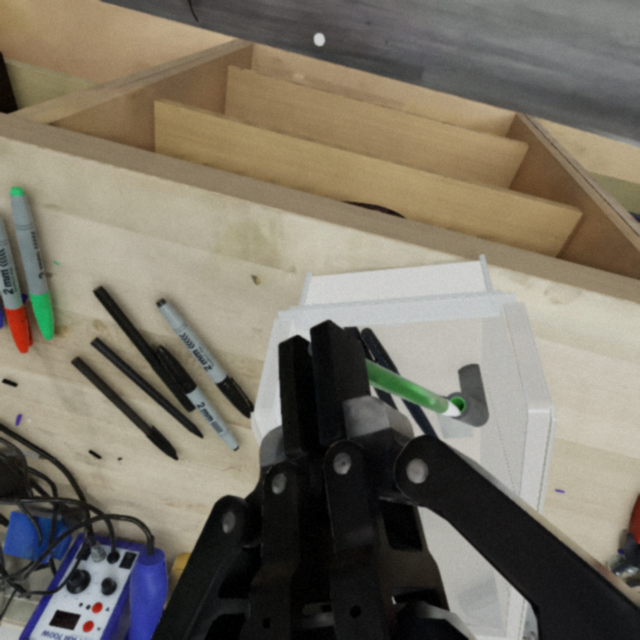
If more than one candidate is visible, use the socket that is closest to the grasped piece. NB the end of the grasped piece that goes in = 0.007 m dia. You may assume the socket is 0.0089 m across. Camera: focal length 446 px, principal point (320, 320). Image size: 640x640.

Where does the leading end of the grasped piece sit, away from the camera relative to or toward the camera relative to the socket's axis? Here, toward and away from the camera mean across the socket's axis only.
toward
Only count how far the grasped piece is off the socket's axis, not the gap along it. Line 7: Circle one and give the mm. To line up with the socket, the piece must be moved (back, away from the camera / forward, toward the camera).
Back, away from the camera, 9.6 mm
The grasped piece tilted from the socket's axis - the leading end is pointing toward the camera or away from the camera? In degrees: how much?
away, 1°
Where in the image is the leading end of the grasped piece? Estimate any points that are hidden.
(459, 413)
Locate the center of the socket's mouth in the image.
(456, 405)
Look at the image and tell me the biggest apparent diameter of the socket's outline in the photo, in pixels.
15 px
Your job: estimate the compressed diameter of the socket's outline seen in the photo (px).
14 px
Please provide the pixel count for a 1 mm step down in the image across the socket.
1.6
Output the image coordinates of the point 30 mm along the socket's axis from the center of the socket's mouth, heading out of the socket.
(439, 396)
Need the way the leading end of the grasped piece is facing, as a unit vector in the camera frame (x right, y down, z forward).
[0.55, 0.30, 0.78]
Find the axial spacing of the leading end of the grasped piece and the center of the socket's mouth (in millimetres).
16.6 mm
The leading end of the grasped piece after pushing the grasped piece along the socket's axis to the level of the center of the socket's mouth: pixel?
(468, 417)
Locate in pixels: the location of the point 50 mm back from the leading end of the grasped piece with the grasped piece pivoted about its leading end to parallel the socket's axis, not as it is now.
(425, 399)
